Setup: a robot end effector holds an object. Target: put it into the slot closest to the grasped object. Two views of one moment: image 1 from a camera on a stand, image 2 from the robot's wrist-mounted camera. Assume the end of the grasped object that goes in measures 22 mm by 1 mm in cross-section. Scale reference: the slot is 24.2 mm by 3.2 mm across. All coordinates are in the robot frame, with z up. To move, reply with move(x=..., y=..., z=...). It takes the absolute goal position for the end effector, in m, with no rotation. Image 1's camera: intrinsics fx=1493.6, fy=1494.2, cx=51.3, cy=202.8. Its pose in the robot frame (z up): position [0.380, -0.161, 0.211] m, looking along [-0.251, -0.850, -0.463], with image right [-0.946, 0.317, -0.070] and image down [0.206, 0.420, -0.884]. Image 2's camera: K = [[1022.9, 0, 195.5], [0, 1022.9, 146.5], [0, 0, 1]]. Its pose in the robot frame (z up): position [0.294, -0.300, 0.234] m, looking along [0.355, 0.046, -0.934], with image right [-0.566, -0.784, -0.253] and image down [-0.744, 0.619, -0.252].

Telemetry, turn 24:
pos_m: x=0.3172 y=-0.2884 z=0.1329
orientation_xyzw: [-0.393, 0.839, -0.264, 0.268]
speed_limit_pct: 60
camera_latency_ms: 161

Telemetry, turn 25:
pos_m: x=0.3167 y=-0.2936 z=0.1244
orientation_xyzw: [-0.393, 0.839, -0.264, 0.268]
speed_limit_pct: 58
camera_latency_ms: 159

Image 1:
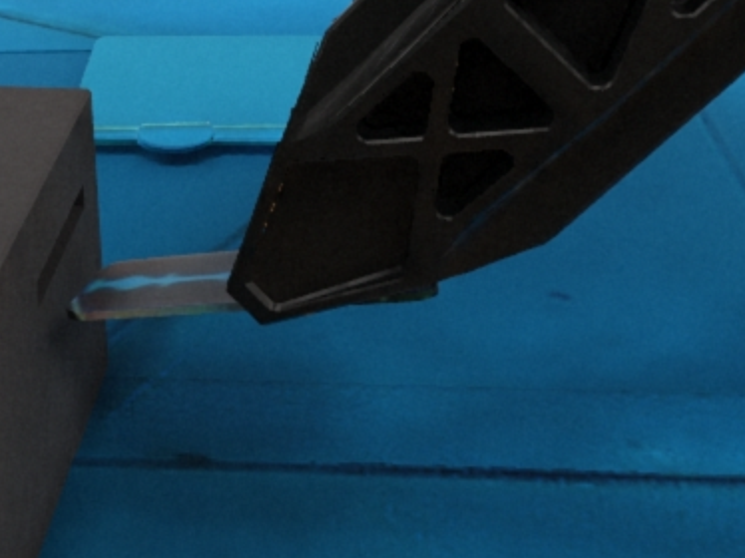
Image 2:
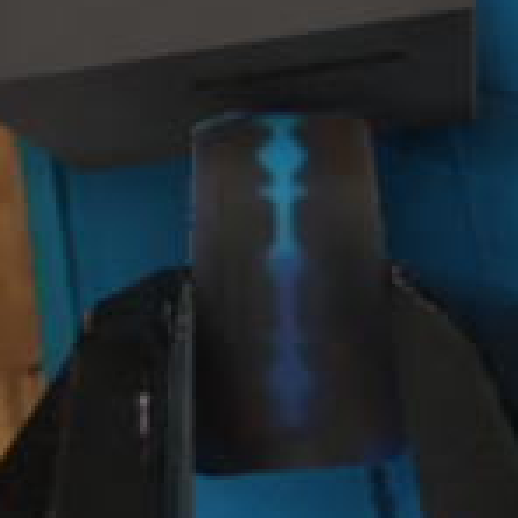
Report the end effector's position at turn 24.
x=0.3172 y=-0.2884 z=0.1329
